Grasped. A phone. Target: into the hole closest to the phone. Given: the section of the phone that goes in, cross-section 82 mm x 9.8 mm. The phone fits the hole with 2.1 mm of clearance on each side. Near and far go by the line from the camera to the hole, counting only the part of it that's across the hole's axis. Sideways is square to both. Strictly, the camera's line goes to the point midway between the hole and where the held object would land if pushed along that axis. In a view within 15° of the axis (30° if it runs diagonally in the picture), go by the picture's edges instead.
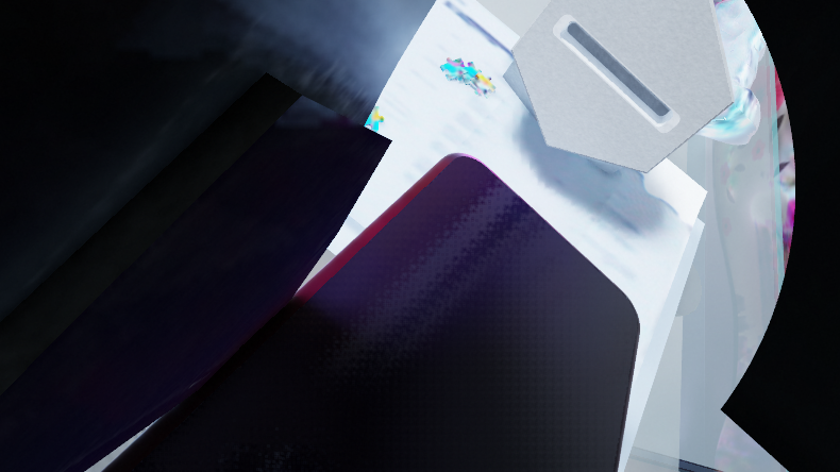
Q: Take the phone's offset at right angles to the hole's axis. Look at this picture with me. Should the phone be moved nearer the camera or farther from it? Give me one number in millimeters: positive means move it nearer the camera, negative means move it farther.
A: +3.3 mm
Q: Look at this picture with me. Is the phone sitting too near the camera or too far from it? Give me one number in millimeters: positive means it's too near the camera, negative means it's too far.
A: -3.3 mm
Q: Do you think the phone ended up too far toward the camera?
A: No
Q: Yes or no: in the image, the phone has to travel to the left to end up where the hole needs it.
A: Yes
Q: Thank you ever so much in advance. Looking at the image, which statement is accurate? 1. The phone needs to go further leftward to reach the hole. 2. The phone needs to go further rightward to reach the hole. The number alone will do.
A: 1
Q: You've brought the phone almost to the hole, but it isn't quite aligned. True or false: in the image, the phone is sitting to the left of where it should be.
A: False
